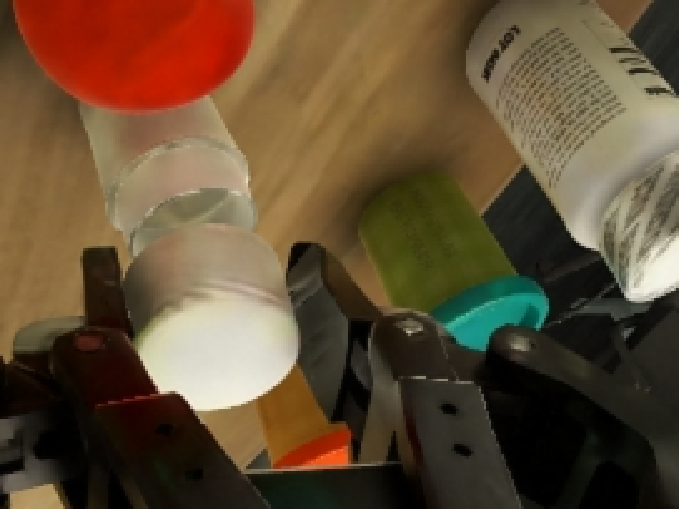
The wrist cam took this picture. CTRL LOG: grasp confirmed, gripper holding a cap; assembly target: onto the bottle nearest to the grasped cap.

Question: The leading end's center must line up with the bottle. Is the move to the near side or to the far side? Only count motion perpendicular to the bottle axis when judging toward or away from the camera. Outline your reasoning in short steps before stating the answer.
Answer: Leading end at (201, 286), bottle at (194, 235)
Gap along the axis ≈ 15.1 mm
Pushed straight on, it lands at (182, 229)
Its miss has a component of 9.3 px to the near side
Scale that way ≈ 2.77 px/mm
Offset = 9.3 / 2.77 = 3.4 mm
So: far side
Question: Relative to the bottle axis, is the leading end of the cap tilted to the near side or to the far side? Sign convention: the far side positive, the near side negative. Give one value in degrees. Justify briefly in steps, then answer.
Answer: If it were straight, the cap would be seen about 57° from end-on
It's seen about 45° from end-on
Its rear end leans 57 - 45 = 12° to the near side, so its leading end points to the far side
So: +12
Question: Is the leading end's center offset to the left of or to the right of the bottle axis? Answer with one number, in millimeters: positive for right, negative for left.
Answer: -2.1
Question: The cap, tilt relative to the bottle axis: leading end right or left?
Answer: right
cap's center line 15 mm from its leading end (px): (214, 341)
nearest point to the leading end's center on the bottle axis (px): (214, 291)
